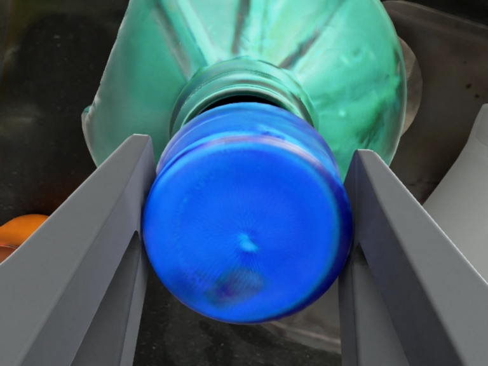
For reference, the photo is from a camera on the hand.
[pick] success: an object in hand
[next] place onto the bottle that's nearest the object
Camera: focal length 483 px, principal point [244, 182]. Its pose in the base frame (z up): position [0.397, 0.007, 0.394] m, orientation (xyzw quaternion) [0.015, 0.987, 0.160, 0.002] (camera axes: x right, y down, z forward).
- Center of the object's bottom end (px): [247, 193]
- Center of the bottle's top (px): [243, 156]
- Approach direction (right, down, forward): [0.00, -0.32, 0.95]
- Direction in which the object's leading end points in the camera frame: [0.00, -0.31, 0.95]
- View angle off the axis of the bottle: 15 degrees
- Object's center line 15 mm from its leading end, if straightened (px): [248, 224]
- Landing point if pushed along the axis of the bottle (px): [247, 183]
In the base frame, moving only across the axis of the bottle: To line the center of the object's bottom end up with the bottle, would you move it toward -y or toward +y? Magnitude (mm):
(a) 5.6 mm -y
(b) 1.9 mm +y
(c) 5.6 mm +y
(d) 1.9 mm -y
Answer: a
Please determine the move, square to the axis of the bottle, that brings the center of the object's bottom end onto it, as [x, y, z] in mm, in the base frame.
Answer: [0.5, -5.6, 0.0]
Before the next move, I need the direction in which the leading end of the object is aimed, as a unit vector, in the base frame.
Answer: [0.00, 0.00, -1.00]
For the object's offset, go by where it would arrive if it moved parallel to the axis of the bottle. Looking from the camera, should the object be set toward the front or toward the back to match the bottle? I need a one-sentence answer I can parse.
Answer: It should be set toward the front.
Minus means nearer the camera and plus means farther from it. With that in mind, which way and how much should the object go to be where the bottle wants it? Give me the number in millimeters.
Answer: -5.6 mm
